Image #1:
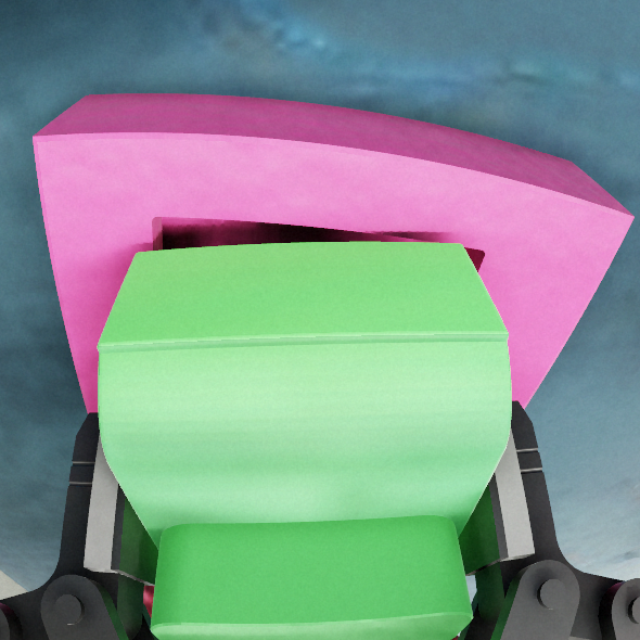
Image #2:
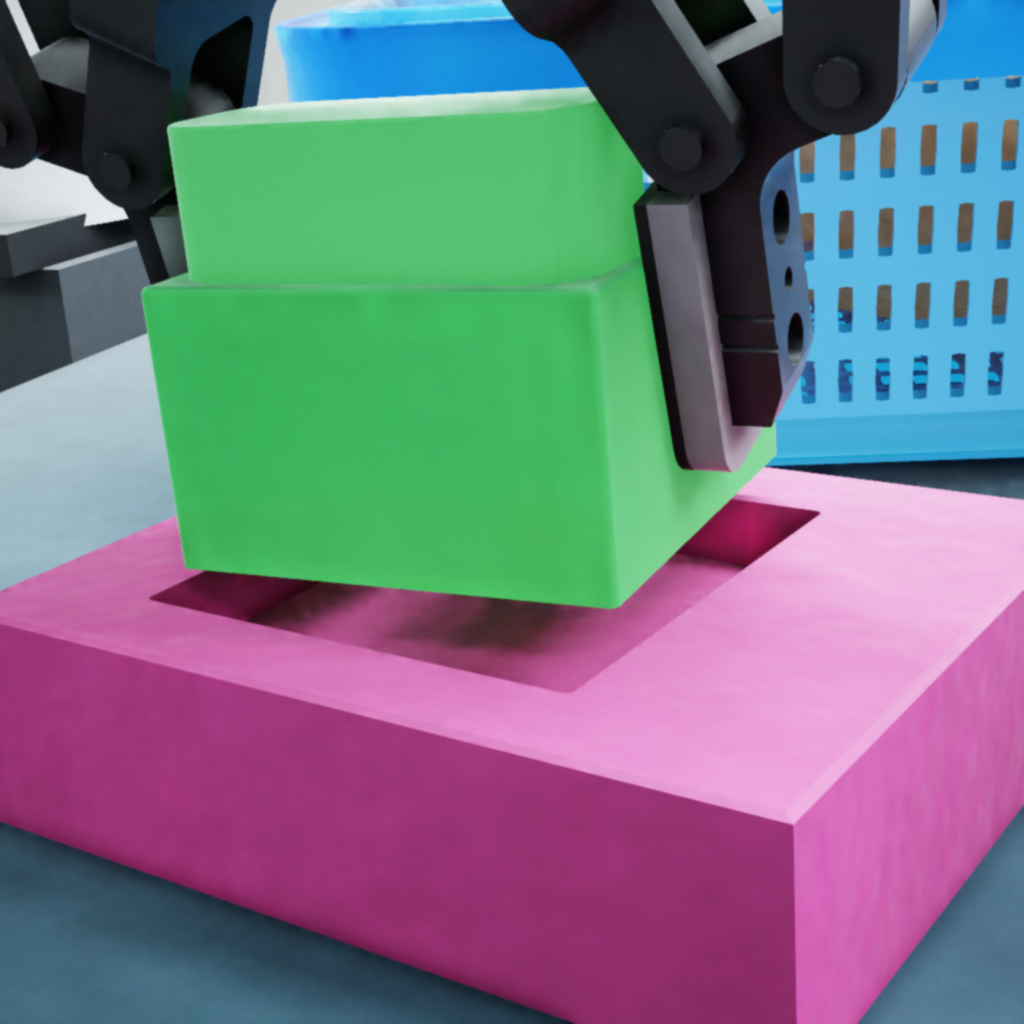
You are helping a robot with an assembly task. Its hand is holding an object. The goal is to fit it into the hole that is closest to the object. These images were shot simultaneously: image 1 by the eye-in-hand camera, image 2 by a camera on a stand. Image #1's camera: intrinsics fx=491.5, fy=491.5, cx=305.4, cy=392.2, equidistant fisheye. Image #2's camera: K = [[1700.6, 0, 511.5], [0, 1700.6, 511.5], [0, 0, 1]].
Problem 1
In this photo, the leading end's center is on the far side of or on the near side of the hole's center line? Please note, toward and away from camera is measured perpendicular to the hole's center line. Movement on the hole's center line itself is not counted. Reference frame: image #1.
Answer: near side
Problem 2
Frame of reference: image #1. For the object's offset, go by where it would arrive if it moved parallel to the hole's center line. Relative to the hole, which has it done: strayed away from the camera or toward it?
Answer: toward
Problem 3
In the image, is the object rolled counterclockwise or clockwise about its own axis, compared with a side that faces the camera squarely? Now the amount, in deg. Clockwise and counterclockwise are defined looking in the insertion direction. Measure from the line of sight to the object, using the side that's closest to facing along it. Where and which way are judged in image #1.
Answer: 1 degree clockwise
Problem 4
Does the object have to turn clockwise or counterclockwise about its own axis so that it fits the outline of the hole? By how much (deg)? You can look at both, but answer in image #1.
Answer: 9 degrees clockwise
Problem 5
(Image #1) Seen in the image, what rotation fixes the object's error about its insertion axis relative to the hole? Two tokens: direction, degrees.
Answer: clockwise 9
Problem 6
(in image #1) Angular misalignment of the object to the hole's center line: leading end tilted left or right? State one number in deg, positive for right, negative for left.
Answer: 1
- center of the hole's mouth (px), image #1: [304, 355]
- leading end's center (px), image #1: [302, 364]
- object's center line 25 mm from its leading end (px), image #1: [305, 457]
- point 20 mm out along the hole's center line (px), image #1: [309, 422]
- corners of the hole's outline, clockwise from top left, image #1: [151, 216], [486, 251], [401, 446], [168, 436]
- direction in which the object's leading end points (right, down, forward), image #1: [-0.03, -0.74, 0.68]
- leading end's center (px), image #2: [495, 507]
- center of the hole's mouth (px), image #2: [494, 554]
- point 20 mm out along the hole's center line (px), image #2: [484, 415]
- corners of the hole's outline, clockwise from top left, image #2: [145, 599], [443, 458], [823, 511], [569, 694]
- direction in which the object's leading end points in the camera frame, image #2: [0.09, 0.94, 0.32]
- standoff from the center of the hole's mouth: 6 mm
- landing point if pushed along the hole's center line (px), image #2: [498, 546]
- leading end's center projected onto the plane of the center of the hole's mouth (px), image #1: [300, 347]
